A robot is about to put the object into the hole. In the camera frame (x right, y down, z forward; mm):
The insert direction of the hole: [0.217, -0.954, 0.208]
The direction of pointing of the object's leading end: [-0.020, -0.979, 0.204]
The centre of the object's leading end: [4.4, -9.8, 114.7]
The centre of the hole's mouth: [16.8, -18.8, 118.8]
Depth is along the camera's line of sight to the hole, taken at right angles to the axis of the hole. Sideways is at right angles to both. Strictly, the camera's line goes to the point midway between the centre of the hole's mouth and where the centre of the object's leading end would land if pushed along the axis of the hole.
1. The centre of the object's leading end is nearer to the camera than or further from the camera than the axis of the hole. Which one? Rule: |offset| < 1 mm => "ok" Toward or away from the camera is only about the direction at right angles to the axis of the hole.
nearer
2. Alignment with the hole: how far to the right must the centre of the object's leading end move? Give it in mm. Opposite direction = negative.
10.0
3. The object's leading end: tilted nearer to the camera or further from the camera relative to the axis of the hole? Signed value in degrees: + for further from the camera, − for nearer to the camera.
-1
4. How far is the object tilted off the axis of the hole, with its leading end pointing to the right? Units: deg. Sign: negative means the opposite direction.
-14
